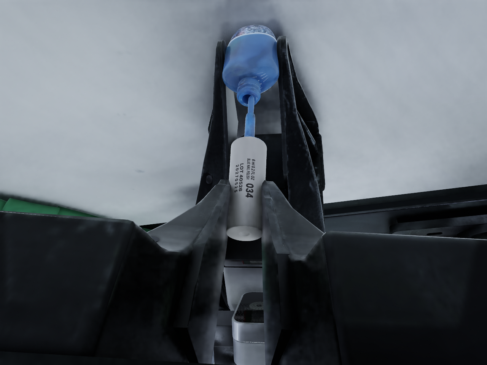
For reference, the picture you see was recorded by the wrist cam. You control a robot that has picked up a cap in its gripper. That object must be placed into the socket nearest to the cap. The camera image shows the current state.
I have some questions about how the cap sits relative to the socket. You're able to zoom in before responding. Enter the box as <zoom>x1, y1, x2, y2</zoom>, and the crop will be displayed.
<zoom>190, 60, 290, 160</zoom>
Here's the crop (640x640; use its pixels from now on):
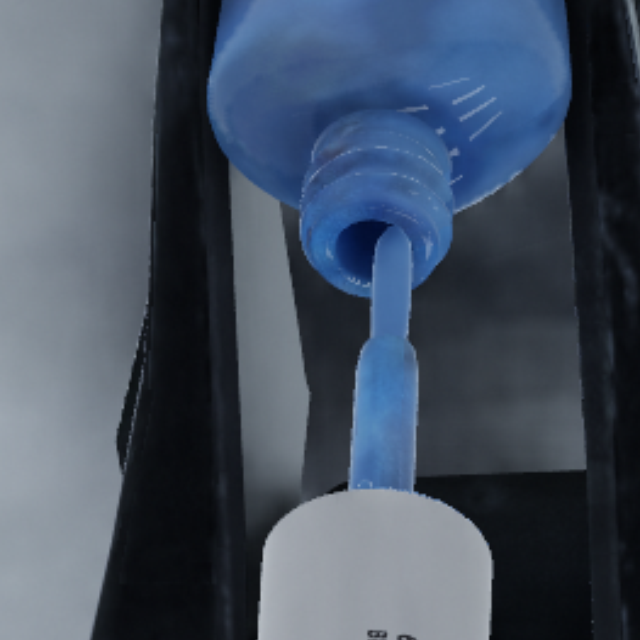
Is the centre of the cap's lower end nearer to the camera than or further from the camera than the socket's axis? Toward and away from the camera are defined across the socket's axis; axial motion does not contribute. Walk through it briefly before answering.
Leading end at (394, 232), socket at (373, 251)
Gap along the axis ≈ 0.2 mm
Pushed straight in, it lands at (394, 230)
Its miss has a component of 22.6 px nearer to the camera
Scale that way ≈ 9.36 px/mm
Offset = 22.6 / 9.36 = 2.4 mm
=> nearer
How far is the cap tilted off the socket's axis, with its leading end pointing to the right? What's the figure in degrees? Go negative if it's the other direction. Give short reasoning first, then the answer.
Leading end at (394, 232)
30 mm back along its center line: (379, 517)
If it were straight, that would be at (375, 512)
The difference has a component of 4.2 px to the right
At about 13.58 px/mm, that's 4.2 / 13.58 = 0.3 mm
Its back end leans asin(0.3 / 30) = 1° that way, so its leading end points to the left
=> -1
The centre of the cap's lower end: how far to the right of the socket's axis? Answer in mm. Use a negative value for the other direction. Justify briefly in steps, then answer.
Leading end at (394, 232), socket at (373, 251)
Gap along the axis ≈ 0.2 mm
Pushed straight in, it lands at (394, 230)
Its miss has a component of 19.8 px to the right
Scale that way ≈ 12.22 px/mm
Offset = 19.8 / 12.22 = 1.6 mm
=> 1.6
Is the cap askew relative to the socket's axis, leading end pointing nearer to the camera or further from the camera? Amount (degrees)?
nearer, 1°
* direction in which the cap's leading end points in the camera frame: [0.05, -0.84, 0.54]
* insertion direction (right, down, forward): [0.06, -0.83, 0.56]
